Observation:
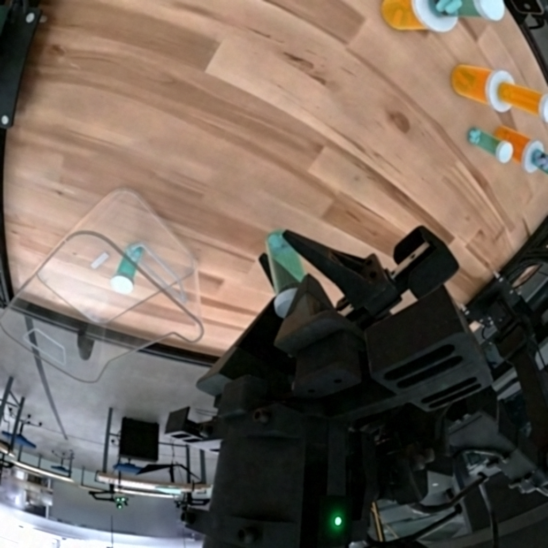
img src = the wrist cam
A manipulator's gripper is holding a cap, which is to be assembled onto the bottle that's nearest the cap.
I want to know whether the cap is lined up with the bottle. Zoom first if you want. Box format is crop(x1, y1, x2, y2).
crop(240, 250, 340, 350)
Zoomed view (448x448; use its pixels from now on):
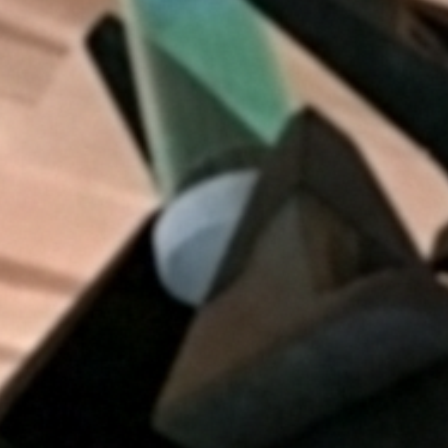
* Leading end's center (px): (247, 224)
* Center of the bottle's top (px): (244, 199)
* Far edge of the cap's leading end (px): (260, 270)
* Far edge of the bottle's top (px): (257, 249)
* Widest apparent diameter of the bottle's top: 160 px
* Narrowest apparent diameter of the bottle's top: 107 px
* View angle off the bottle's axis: 48°
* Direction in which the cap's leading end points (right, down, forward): [-0.11, -0.77, 0.63]
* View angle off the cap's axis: 57°
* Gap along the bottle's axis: 2.5 mm
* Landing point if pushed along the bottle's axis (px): (243, 211)
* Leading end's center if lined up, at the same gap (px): (247, 212)
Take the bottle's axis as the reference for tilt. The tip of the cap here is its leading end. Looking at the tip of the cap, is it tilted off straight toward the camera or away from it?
Toward
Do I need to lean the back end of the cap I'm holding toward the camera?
Yes.
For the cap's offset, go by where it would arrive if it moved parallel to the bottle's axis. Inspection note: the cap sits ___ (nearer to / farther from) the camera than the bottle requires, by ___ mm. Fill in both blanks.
Farther from, 2.5 mm
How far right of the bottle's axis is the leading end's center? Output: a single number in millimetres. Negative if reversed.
-0.5
